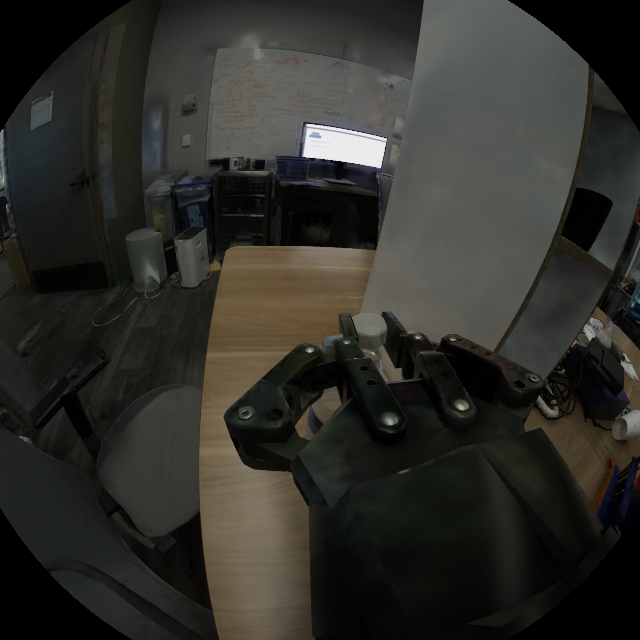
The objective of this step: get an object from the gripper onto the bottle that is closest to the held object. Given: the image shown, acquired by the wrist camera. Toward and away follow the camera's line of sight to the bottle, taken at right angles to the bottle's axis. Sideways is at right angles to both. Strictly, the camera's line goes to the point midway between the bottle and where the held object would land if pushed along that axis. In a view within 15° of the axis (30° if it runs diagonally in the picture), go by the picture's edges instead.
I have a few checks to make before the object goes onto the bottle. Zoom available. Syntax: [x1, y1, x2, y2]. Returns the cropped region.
[320, 280, 420, 380]
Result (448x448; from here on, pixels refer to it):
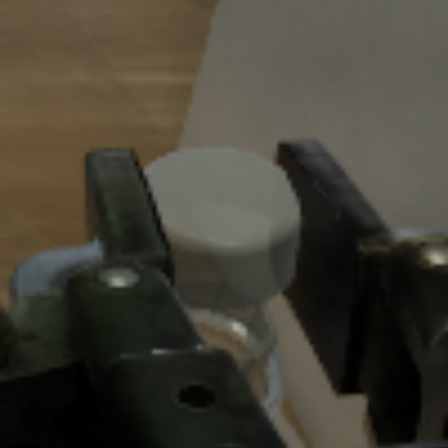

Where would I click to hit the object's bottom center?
[212, 254]

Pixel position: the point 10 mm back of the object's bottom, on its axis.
[217, 199]

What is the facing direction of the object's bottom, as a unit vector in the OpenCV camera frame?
[0.04, 0.82, 0.57]

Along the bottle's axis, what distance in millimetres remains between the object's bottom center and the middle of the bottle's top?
12 mm

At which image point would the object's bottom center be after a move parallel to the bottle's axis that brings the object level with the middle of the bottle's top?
[192, 312]

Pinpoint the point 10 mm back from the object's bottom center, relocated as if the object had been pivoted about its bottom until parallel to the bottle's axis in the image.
[229, 201]

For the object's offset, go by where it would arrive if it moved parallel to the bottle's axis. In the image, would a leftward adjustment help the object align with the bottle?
No
